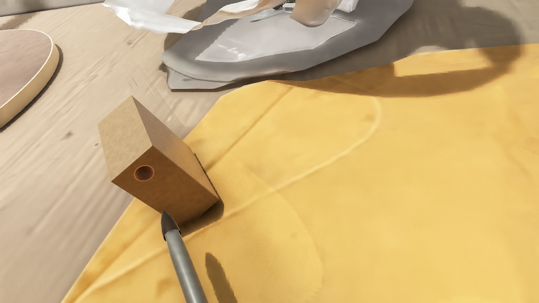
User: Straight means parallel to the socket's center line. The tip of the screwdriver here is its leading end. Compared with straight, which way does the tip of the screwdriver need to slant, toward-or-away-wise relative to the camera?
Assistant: Away from the camera
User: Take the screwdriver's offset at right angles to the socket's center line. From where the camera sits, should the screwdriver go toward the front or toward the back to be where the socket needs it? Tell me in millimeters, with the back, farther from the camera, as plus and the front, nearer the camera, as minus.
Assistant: -7 mm
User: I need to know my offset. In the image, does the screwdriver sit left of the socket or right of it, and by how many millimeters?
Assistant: Right of it, 2 mm
